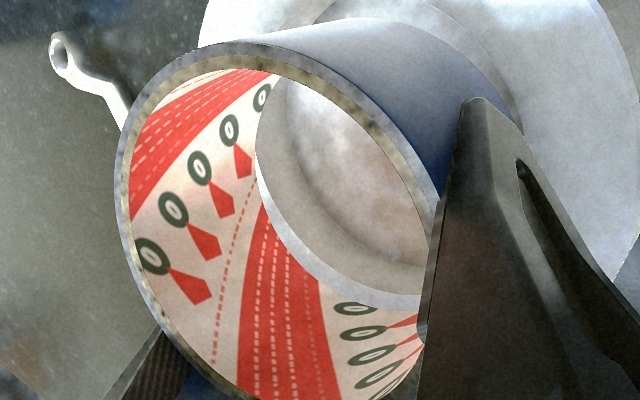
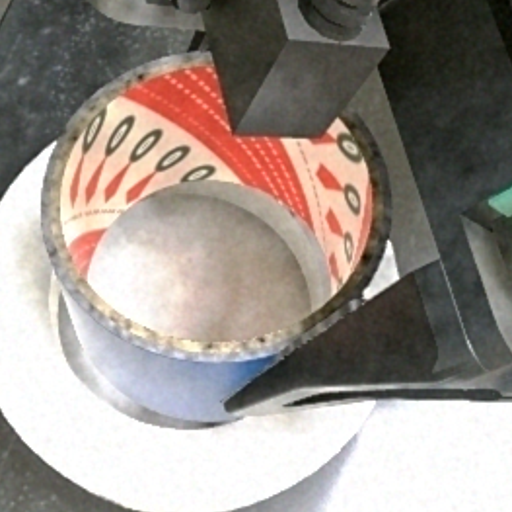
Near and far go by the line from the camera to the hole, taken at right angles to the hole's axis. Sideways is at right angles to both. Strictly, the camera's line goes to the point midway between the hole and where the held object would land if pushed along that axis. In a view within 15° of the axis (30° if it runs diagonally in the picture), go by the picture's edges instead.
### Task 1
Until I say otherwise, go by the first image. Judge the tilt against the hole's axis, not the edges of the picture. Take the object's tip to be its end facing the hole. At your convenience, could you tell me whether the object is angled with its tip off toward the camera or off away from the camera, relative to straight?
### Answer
Away
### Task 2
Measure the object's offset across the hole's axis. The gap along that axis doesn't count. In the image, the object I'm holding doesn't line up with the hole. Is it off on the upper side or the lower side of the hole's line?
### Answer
lower
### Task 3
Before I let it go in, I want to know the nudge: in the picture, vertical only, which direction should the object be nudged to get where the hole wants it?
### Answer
Up
